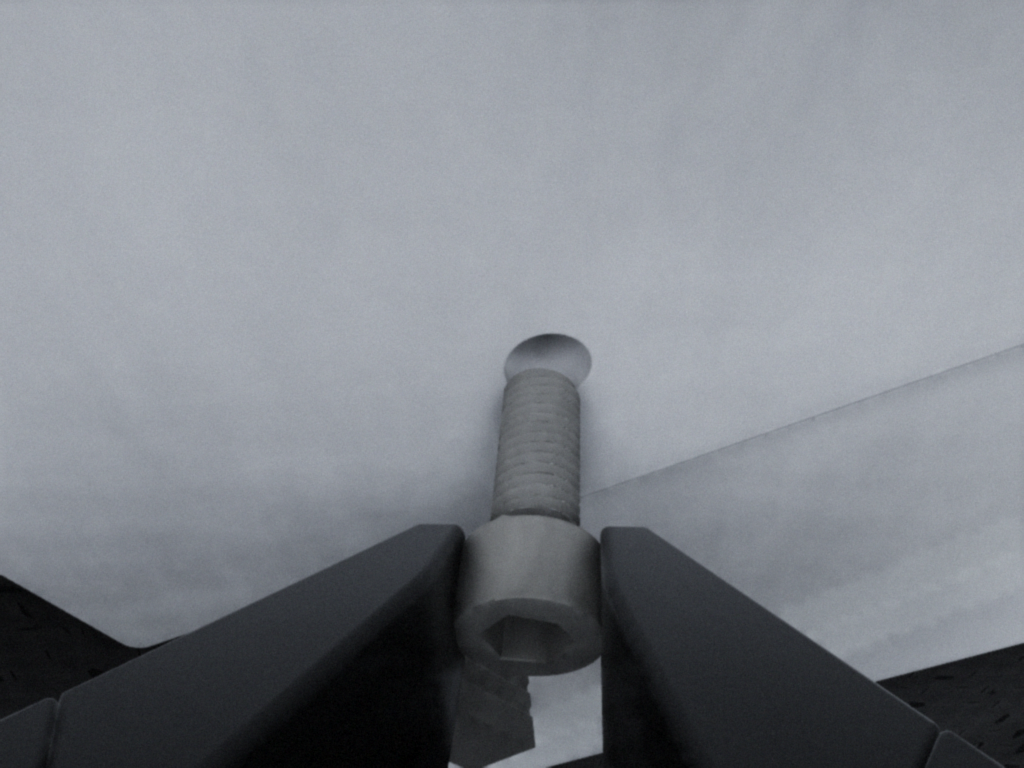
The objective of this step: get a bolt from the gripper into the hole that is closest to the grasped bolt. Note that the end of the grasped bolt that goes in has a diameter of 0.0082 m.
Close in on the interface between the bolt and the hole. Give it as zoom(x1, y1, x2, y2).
zoom(370, 270, 780, 680)
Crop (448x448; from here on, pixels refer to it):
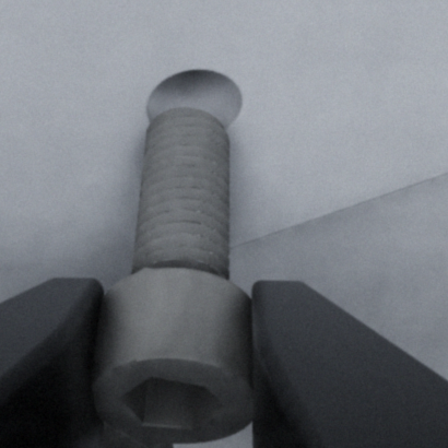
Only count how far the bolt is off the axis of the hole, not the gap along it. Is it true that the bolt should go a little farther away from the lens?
No
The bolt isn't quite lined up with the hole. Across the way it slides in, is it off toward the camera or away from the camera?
away
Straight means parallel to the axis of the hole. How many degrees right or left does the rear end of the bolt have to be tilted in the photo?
8.4° right.
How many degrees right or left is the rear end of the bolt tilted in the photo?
8.4° left.
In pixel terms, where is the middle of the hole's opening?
[194, 107]
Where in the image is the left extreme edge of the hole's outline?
[147, 115]
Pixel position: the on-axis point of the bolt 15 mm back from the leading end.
[181, 261]
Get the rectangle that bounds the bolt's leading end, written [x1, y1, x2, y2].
[146, 107, 229, 167]
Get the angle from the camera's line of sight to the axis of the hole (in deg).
42.9
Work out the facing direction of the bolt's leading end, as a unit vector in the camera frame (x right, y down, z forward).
[0.07, -0.69, 0.72]
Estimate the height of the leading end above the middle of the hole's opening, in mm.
0.6
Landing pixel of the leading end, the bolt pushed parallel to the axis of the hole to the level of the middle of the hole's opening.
[187, 133]
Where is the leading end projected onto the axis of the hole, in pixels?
[195, 112]
